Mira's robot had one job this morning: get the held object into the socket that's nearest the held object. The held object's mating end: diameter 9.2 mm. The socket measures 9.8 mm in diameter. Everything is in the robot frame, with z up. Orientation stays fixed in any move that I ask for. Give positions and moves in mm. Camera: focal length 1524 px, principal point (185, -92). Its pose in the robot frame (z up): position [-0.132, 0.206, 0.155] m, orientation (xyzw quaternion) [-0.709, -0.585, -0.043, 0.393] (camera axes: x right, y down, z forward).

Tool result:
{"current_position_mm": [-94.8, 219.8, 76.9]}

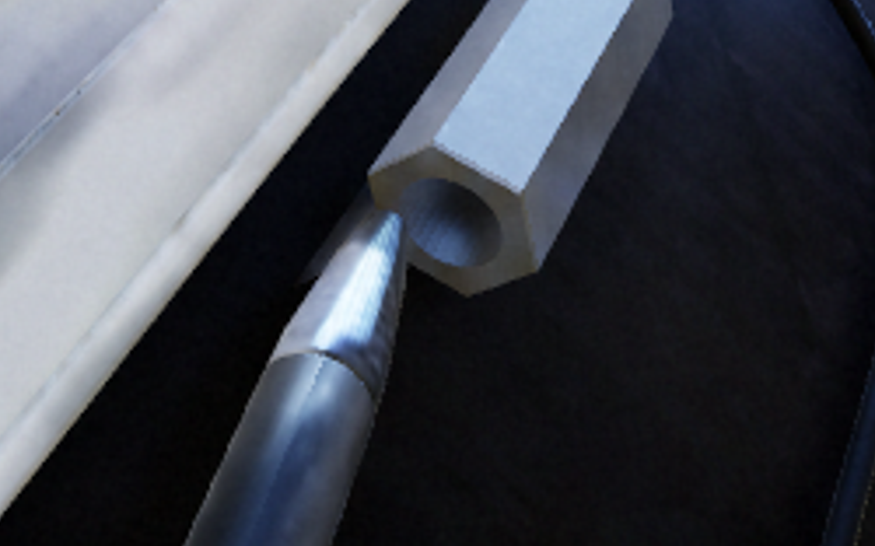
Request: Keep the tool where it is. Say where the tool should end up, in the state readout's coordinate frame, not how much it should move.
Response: [-94.8, 219.8, 76.9]
